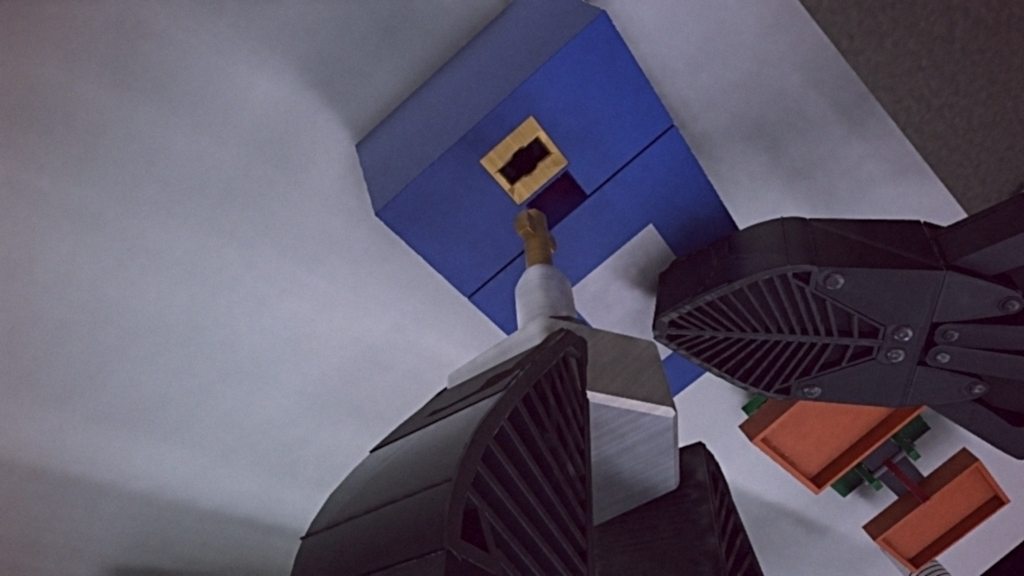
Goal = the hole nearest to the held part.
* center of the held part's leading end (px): (532, 213)
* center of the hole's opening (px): (525, 162)
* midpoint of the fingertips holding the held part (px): (564, 396)
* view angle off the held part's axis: 35°
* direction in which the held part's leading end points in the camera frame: [-0.05, -0.65, 0.76]
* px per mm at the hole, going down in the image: 3.6
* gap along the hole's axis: 18.0 mm
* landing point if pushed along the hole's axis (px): (511, 184)
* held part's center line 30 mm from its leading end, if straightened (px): (578, 274)
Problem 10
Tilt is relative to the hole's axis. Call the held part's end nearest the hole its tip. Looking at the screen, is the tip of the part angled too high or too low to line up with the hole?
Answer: Too high
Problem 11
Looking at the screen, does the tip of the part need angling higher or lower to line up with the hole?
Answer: Lower
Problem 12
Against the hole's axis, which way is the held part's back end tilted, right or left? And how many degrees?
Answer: left, 14°
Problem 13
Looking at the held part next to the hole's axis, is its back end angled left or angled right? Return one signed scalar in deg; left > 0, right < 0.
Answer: +14
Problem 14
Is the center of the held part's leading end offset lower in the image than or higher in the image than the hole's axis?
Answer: lower
